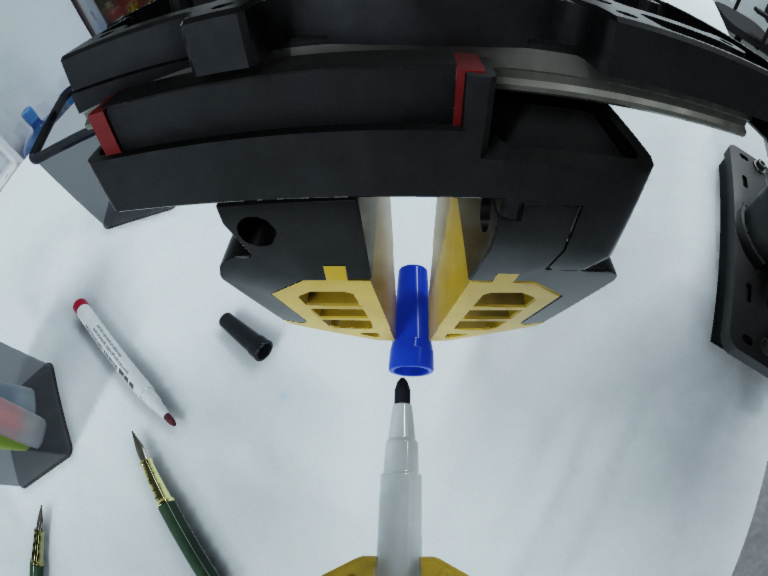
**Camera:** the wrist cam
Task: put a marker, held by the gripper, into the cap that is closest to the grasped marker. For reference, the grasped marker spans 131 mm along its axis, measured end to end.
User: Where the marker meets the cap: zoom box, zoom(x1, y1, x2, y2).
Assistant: zoom(310, 330, 460, 480)
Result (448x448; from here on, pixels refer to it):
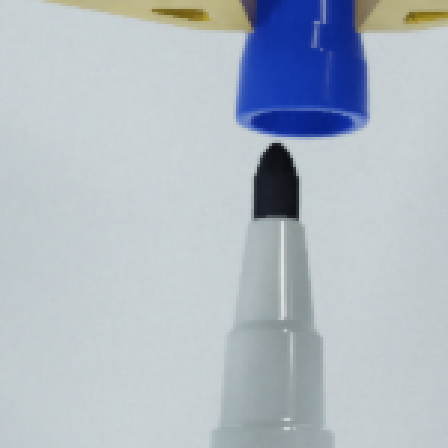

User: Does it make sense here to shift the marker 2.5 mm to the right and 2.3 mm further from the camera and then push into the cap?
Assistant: Not yet. Swing the marker's rear end 9 deg further from the camera, pivoting on its leading end. Then make that move, and slide it straight in.
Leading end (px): (276, 144)
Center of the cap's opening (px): (302, 123)
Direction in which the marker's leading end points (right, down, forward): [0.03, -0.82, 0.57]
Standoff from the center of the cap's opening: 2.8 mm
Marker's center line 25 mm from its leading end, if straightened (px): (267, 394)
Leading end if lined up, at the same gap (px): (301, 149)
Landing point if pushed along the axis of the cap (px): (277, 117)
